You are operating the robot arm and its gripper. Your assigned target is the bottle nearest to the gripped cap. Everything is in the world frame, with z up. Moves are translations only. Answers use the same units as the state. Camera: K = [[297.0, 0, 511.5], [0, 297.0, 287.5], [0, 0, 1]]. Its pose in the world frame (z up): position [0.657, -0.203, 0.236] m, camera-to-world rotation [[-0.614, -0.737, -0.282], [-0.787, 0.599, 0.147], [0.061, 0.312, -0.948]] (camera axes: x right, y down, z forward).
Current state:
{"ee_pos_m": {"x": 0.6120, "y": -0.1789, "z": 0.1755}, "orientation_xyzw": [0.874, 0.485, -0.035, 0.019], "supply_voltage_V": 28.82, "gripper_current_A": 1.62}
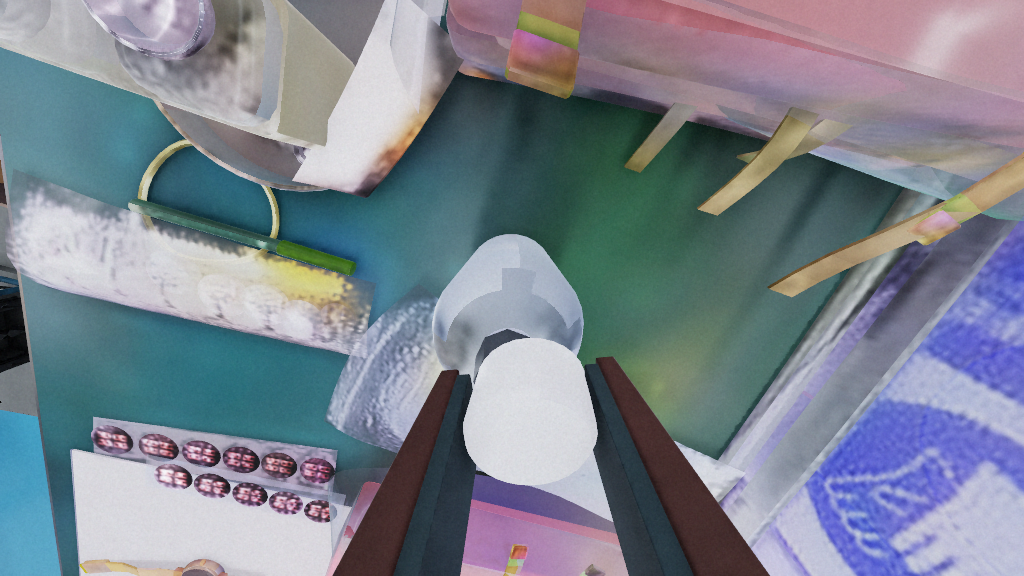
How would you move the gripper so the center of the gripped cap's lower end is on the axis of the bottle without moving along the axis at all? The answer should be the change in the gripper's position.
{"x": -0.0070, "y": 0.0114, "z": 0.0000}
